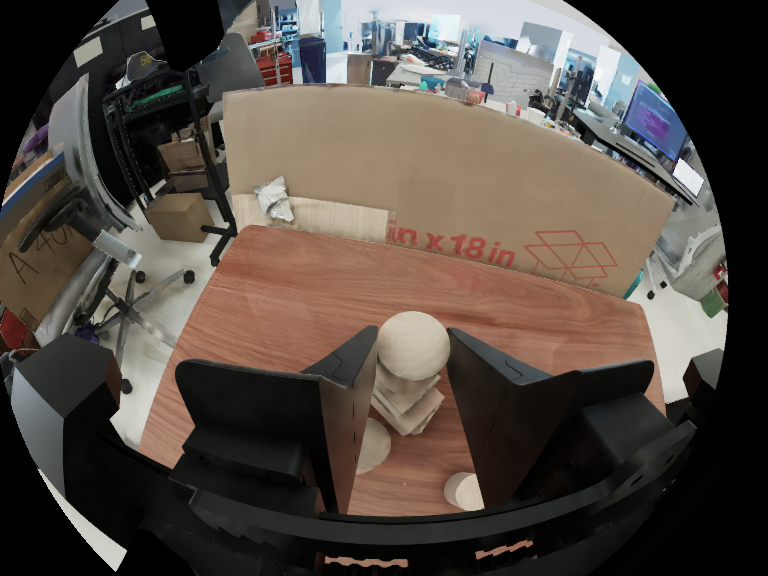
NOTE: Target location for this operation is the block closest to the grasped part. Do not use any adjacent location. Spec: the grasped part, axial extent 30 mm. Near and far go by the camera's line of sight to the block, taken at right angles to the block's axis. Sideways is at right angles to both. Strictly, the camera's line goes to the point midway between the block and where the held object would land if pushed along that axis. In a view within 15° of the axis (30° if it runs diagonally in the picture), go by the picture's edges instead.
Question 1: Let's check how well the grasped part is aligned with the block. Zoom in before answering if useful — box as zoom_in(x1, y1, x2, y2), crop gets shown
zoom_in(300, 290, 440, 430)
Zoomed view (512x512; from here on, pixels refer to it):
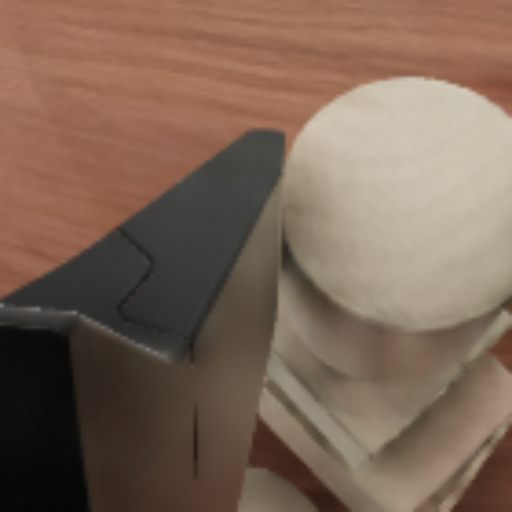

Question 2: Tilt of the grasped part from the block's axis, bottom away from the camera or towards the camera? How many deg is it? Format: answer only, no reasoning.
2 deg away

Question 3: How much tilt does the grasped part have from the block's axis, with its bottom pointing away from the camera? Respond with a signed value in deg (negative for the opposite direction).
2

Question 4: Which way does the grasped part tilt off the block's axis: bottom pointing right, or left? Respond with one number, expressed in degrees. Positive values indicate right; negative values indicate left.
2

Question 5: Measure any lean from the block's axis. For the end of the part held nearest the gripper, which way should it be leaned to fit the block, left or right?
right

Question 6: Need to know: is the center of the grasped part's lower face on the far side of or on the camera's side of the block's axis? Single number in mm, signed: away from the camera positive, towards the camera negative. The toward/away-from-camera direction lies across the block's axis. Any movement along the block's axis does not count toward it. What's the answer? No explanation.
2.6

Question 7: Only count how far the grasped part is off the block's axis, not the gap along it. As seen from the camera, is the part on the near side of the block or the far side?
far

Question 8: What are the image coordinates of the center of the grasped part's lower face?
(389,278)

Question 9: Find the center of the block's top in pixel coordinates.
(374,313)

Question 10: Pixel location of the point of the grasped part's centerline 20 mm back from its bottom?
(407,228)

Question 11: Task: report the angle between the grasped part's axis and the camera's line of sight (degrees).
18

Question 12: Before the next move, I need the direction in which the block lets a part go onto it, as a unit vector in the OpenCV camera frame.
[-0.07, 0.57, 0.82]

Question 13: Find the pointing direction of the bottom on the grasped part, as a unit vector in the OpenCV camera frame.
[-0.03, 0.55, 0.83]

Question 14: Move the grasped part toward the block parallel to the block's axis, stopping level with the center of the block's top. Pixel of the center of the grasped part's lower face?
(381,296)
